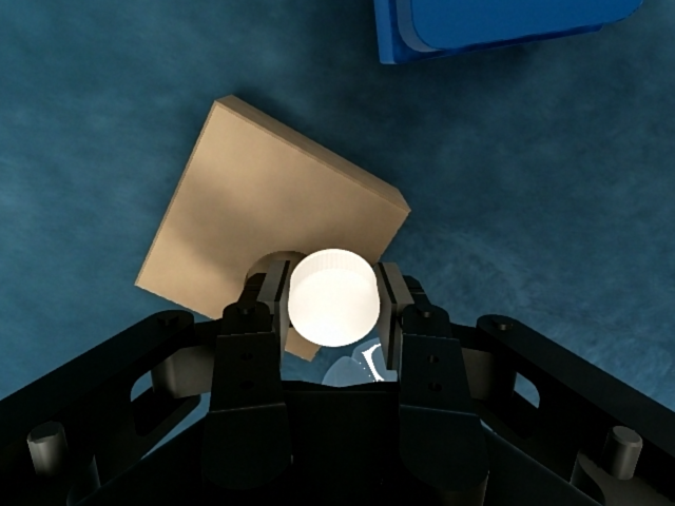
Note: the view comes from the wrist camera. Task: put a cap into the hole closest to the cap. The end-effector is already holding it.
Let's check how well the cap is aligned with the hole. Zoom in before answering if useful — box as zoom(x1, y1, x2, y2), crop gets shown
zoom(210, 110, 530, 430)
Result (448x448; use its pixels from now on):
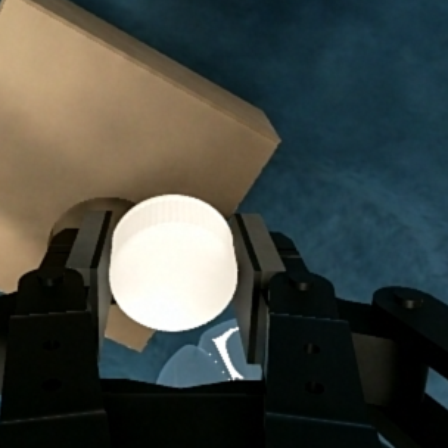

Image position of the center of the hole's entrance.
(108, 252)

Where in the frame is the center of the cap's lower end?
(172, 249)

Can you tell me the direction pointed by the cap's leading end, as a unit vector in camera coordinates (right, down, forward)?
[-0.03, -0.44, 0.90]

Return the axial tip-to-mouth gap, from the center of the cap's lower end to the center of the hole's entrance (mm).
6 mm

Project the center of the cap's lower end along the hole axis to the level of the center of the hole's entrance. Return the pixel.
(171, 238)

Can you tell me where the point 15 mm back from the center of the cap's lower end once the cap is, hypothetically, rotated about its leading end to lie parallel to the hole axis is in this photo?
(174, 279)

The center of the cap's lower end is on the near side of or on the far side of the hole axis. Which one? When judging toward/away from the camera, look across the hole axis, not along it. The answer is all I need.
near side

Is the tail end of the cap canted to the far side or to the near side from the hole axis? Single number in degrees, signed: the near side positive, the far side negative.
-2
